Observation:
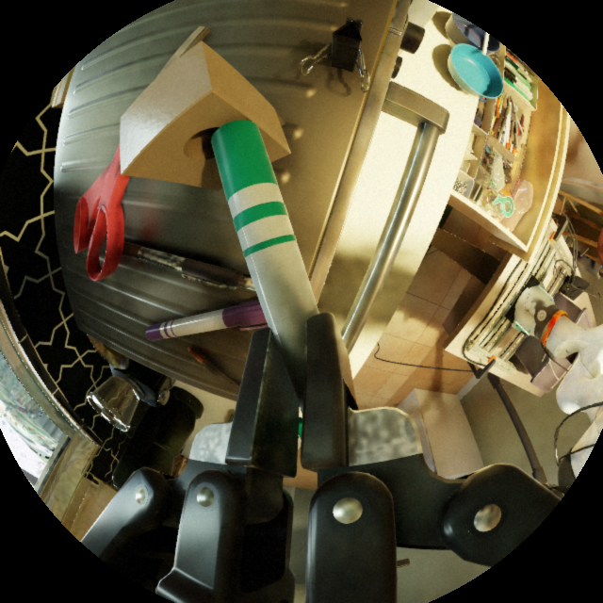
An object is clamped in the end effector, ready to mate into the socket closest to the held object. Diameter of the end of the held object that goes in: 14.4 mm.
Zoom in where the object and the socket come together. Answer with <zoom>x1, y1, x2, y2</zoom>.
<zoom>60, 40, 310, 290</zoom>
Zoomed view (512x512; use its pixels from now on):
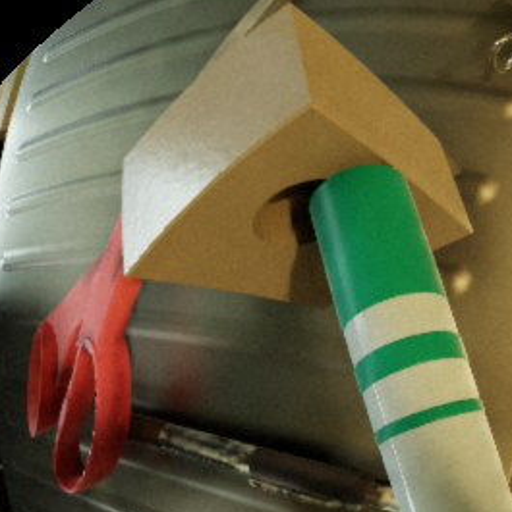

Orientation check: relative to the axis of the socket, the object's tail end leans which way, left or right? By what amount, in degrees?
1° right

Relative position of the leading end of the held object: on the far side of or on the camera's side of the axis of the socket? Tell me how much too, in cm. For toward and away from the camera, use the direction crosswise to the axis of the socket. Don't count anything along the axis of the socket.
0.21 cm to the camera's side

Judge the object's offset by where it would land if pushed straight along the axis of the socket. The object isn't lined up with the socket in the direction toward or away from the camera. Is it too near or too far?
Too near

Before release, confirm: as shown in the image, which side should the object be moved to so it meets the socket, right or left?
Left

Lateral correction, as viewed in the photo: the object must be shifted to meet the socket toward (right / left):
Left

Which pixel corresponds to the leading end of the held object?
(357, 194)

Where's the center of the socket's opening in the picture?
(309, 214)

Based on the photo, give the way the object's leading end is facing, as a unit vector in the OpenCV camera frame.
[-0.31, -0.94, -0.16]

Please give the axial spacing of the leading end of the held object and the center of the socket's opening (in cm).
0.03

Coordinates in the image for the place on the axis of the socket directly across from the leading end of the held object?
(309, 216)

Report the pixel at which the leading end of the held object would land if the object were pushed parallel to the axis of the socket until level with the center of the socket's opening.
(357, 192)
